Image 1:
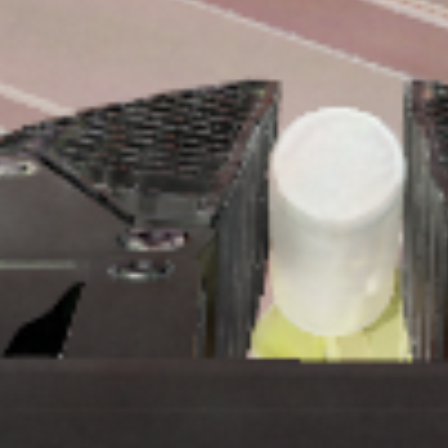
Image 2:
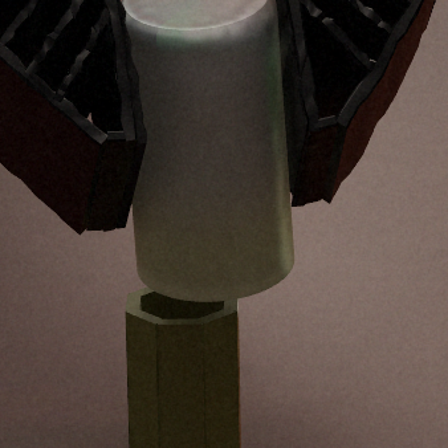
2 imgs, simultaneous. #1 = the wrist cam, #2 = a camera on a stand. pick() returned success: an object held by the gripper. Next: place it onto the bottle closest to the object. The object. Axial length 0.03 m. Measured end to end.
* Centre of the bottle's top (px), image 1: [361, 289]
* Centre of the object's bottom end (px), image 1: [333, 277]
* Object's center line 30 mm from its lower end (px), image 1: [337, 162]
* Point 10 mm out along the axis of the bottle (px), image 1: [358, 263]
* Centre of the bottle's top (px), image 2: [182, 302]
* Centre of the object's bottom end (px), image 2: [215, 263]
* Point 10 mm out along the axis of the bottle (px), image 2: [180, 212]
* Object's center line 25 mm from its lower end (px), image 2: [199, 43]
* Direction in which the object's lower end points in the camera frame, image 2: [0.08, 0.86, 0.51]
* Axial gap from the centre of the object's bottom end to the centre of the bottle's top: 4.2 mm
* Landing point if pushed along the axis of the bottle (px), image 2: [216, 300]
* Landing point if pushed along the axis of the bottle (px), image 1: [335, 287]
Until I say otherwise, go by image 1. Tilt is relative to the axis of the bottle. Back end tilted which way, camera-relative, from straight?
Away from the camera.
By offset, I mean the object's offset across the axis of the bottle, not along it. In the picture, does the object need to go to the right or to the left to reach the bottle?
It needs to go to the right.
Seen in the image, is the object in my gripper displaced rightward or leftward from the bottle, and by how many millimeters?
Leftward, 3.4 mm
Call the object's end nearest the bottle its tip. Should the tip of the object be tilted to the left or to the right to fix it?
The tip should be tilted to the right.
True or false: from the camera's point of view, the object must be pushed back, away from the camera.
False
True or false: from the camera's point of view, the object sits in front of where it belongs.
False
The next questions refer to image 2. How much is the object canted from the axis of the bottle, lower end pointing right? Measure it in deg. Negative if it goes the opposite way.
3
